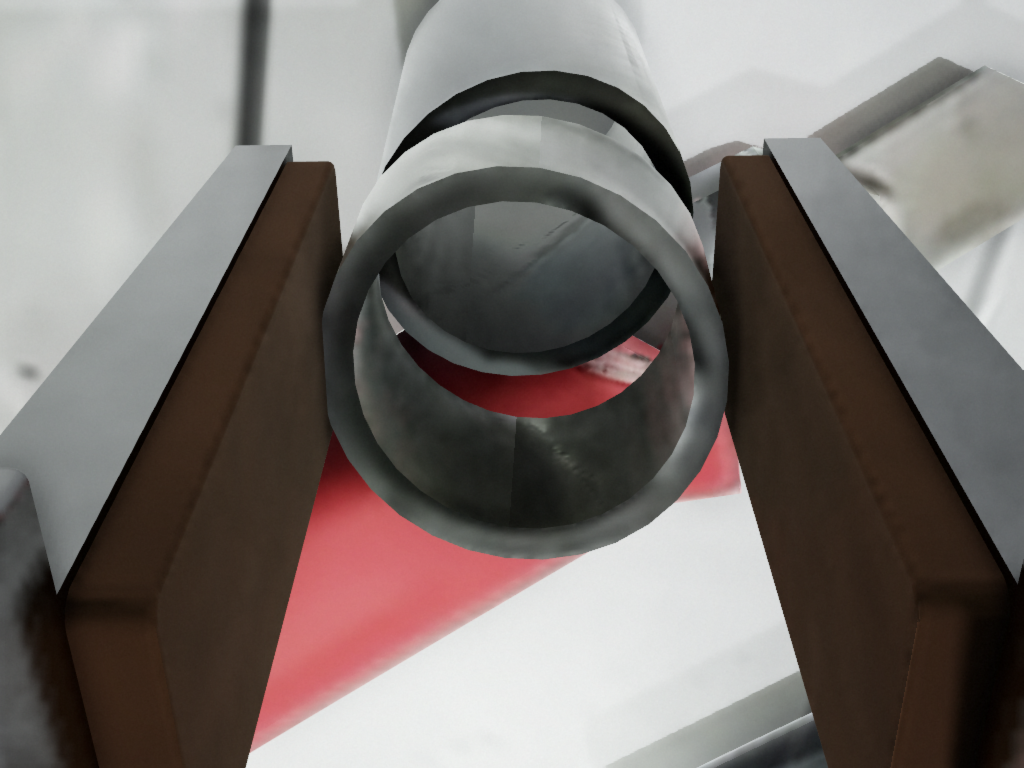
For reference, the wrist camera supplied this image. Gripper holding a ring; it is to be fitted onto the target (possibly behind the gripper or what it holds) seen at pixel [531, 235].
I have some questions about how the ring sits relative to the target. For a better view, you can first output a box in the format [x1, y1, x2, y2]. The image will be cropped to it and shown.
[280, 0, 840, 560]
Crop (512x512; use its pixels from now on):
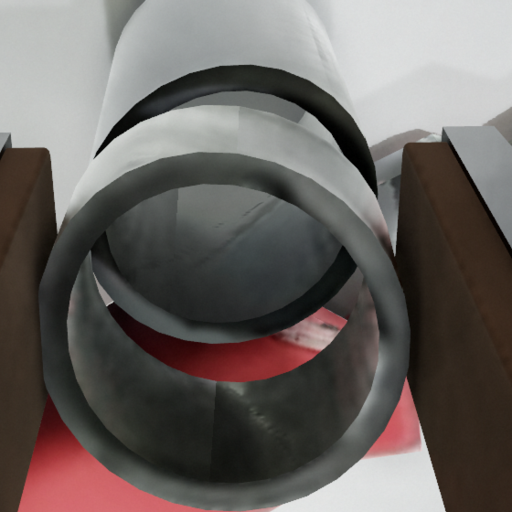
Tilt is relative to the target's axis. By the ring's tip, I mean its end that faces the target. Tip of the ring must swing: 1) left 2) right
1
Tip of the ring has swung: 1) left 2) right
2
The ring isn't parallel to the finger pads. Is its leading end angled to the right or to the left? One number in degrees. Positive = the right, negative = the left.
+1
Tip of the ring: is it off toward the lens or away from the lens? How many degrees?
Away from the lens, 8°
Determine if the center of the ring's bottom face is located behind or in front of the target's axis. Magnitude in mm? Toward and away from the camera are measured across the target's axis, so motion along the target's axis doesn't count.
Behind, 1.8 mm
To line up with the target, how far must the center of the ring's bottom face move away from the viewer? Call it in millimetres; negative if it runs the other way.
-1.8
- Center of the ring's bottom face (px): (226, 258)
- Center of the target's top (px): (229, 214)
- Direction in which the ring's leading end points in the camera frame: [0.02, -0.36, 0.93]
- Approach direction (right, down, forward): [-0.04, -0.48, 0.87]
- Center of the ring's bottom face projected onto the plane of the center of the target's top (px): (223, 236)
